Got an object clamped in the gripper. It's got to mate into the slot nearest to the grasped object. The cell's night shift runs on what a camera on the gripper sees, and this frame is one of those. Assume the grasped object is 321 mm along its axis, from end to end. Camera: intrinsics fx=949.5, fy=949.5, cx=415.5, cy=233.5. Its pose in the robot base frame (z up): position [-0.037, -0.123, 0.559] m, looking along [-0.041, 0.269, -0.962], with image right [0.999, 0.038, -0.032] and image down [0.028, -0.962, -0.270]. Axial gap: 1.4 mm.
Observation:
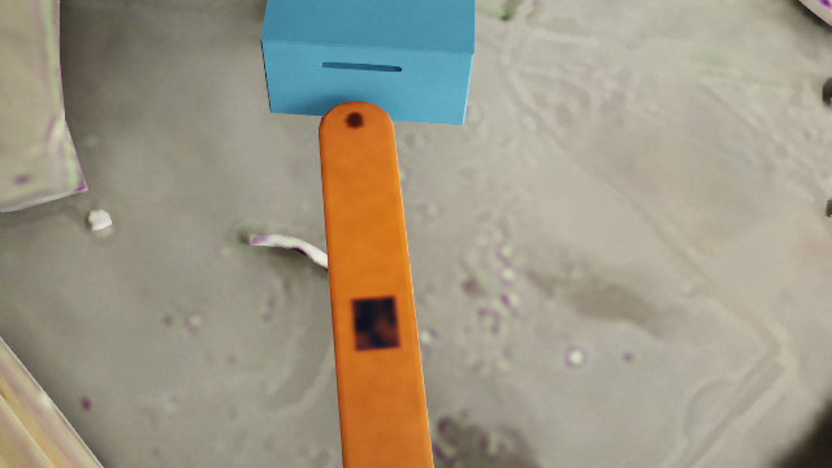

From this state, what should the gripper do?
Tilt the object's back end 9 degrees to the left and 3 degrees nearer to the camera, pivoting on its leading end. Shift the object 1 mm to the right and 9 mm nearer to the camera. Then guide it straight in.
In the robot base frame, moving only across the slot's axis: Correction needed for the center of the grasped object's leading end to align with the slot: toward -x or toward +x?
+x
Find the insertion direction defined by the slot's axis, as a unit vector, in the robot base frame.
[0.00, 0.96, -0.28]
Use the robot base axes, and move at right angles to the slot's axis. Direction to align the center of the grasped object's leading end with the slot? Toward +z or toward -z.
+z
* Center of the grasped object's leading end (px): (353, 101)
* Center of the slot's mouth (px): (361, 66)
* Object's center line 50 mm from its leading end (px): (375, 337)
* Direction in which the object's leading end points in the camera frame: [-0.11, -0.88, 0.46]
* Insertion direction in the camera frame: [0.05, -0.85, 0.53]
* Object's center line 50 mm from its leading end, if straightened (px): (329, 330)
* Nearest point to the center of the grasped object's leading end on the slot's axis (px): (360, 72)
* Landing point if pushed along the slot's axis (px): (353, 96)
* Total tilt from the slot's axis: 10 degrees
